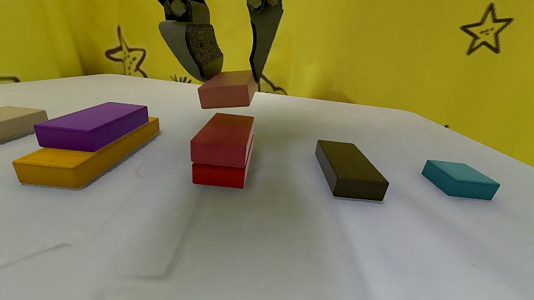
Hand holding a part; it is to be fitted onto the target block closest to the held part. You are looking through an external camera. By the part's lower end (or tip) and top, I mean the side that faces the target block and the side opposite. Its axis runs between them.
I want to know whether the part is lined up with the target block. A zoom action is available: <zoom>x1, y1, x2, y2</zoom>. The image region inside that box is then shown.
<zoom>140, 50, 270, 180</zoom>
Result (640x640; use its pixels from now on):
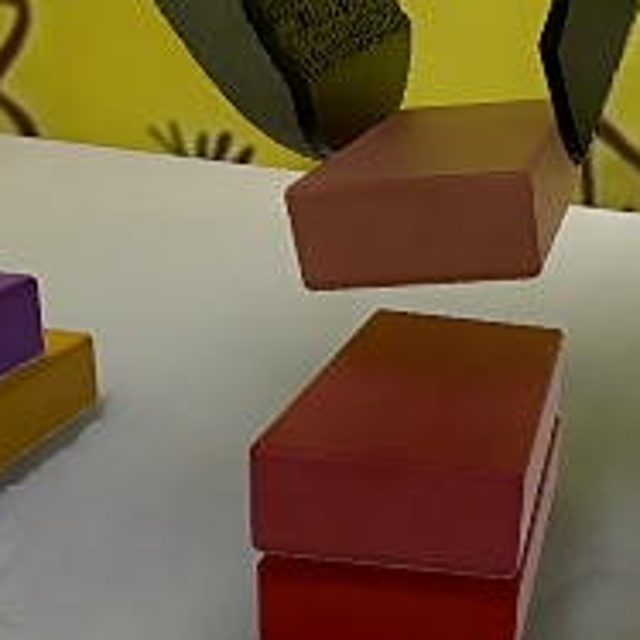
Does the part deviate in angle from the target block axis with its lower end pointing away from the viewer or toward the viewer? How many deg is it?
2° away
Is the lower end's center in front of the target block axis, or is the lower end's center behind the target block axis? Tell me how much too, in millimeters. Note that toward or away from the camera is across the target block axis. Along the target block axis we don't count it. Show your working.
Lower end at [464, 225], target block at [435, 375]
Gap along the axis ≈ 14.7 mm
Pushed straight on, it lands at [459, 325]
Its miss has a component of 50.8 px away from the viewer
Scale that way ≈ 2.11 px/mm
Offset = 50.8 / 2.11 = 24.1 mm
Final answer: 24.1 mm behind
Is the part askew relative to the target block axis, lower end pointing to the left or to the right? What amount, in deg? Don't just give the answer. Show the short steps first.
Lower end at [464, 225]
10 mm back along its center line: [454, 154]
If it were straight, that would be at [468, 154]
The difference has a component of 13.6 px to the left
At about 7.26 px/mm, that's 13.6 / 7.26 = 1.9 mm
Its top leans asin(1.9 / 10) = 11° that way, so its lower end points to the right
Final answer: 11° right
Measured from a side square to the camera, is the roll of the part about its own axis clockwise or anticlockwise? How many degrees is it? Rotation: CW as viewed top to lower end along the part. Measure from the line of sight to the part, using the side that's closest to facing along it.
12° clockwise
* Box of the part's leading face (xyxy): [301, 175, 583, 295]
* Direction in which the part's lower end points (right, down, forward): [0.07, 0.88, 0.46]
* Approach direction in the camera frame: [-0.11, 0.91, 0.40]
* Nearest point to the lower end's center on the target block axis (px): [440, 261]
